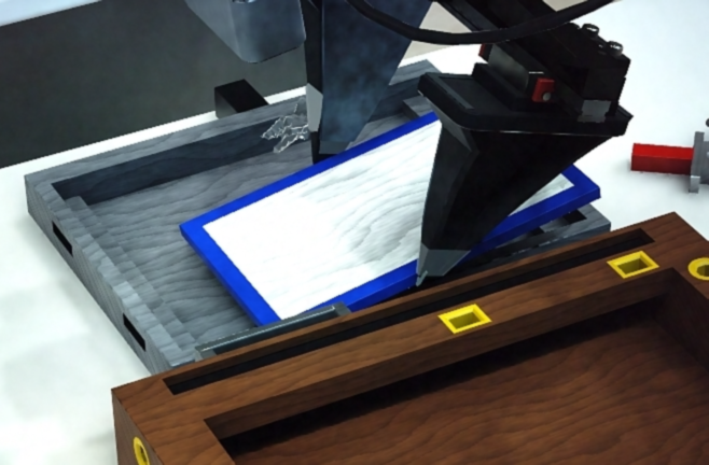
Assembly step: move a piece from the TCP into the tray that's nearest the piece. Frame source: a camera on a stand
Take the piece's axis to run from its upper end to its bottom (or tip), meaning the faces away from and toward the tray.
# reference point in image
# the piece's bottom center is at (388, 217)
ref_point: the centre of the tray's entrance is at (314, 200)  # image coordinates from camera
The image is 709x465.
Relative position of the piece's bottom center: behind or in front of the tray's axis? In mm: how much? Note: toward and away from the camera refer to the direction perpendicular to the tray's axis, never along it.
26.0 mm in front
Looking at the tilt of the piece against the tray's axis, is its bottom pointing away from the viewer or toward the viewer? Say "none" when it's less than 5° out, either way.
none
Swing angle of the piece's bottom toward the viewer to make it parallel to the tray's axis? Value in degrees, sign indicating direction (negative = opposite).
4
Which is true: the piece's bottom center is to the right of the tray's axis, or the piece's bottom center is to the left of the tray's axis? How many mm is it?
24.4 mm right
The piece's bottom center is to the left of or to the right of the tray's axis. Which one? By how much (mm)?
24.4 mm right
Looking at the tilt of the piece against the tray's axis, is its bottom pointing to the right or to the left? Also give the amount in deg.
8° right
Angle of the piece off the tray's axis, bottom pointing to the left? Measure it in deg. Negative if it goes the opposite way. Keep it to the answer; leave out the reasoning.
-8
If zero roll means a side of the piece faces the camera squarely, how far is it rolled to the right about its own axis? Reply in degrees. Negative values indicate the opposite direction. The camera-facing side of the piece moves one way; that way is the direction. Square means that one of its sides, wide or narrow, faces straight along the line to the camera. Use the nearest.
22
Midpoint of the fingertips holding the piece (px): (378, 220)
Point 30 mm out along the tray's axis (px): (312, 125)
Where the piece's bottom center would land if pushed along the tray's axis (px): (388, 243)
